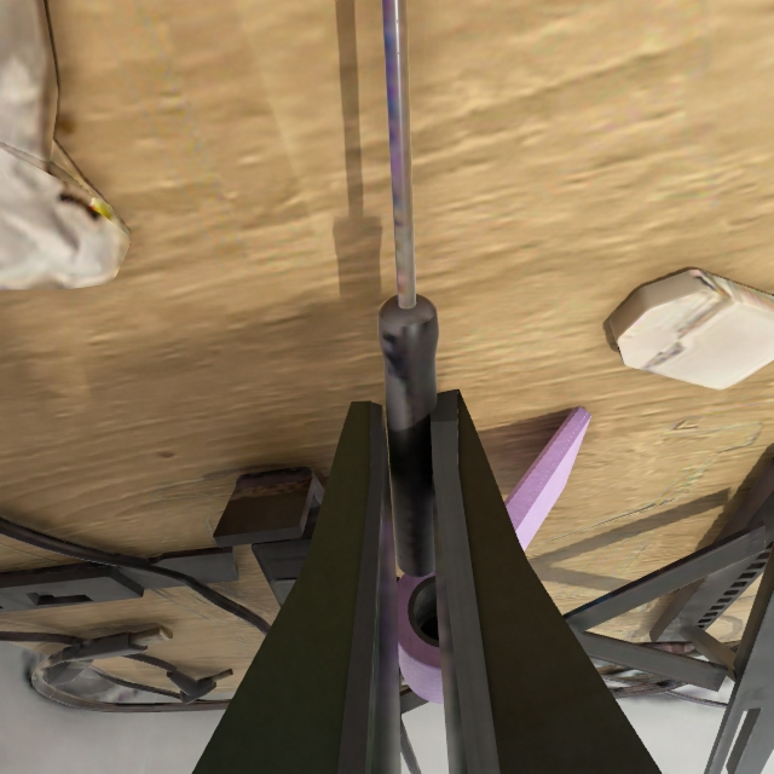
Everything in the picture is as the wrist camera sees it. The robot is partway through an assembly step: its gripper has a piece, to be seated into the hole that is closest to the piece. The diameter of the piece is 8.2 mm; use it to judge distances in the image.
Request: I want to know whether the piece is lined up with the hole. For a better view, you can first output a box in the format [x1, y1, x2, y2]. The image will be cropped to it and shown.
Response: [300, 450, 570, 720]
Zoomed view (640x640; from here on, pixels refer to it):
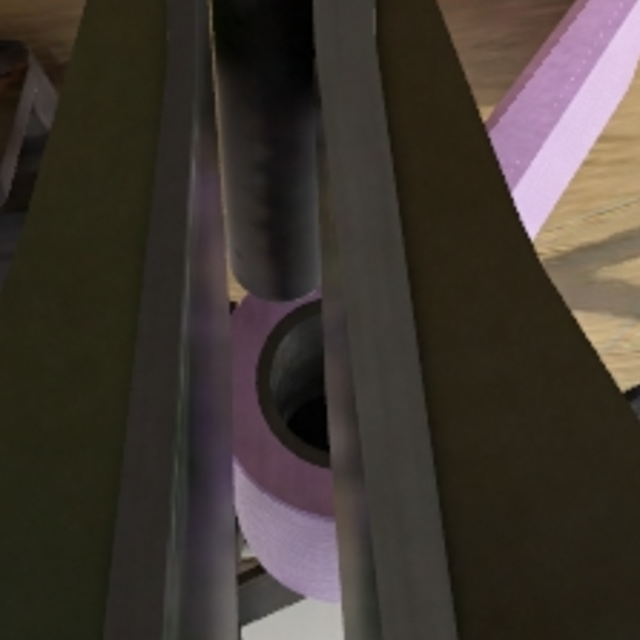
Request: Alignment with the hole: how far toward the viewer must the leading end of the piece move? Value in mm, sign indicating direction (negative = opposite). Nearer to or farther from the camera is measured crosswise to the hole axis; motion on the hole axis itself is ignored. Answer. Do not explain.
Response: 5.0
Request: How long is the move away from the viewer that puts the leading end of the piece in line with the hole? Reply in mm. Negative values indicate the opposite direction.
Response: -5.0
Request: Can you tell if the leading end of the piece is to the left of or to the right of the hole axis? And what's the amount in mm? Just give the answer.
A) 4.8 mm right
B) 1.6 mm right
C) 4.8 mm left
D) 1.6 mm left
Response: C
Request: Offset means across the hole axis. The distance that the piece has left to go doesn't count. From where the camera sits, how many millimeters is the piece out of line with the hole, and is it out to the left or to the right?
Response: 4.8 mm, to the left
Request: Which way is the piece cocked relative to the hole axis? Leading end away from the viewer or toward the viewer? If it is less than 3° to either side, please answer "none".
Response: toward
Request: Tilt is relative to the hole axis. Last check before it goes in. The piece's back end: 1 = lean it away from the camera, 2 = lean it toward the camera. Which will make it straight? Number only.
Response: 2
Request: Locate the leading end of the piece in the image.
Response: (280, 262)
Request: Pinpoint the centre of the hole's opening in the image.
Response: (340, 380)
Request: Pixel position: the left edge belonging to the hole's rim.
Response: (270, 380)
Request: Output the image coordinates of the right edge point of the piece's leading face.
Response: (331, 262)
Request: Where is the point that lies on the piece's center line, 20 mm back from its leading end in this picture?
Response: (274, 104)
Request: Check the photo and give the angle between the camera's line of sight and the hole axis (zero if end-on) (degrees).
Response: 16.0
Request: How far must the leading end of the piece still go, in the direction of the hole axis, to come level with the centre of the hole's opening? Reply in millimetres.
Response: 14.6 mm
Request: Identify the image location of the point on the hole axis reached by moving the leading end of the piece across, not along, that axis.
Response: (342, 325)
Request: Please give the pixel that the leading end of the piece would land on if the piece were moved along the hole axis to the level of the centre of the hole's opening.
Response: (284, 322)
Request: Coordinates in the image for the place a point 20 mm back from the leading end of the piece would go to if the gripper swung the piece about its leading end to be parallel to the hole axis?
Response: (272, 157)
